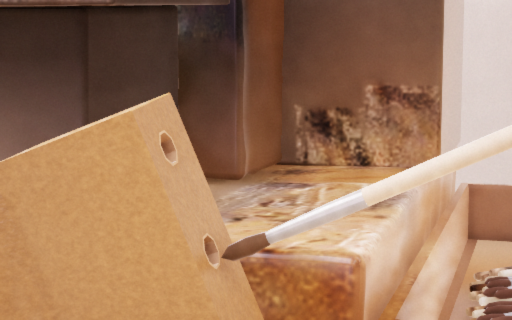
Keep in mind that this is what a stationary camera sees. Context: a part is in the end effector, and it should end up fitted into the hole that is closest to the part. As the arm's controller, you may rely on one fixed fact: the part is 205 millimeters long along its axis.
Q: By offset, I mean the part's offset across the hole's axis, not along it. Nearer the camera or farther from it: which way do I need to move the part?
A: Nearer the camera.

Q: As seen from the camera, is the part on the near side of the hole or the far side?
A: far

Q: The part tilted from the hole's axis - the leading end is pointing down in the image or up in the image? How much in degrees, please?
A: Down, 4.3°

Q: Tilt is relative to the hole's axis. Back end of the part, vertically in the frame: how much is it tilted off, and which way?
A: 4.3°, up
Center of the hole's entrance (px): [211, 251]
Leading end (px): [220, 257]
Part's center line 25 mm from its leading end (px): [287, 230]
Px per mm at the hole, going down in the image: 3.0
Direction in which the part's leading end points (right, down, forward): [-0.87, 0.39, 0.29]
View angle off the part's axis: 68.3°
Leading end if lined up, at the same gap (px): [214, 249]
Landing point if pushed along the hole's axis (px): [217, 258]
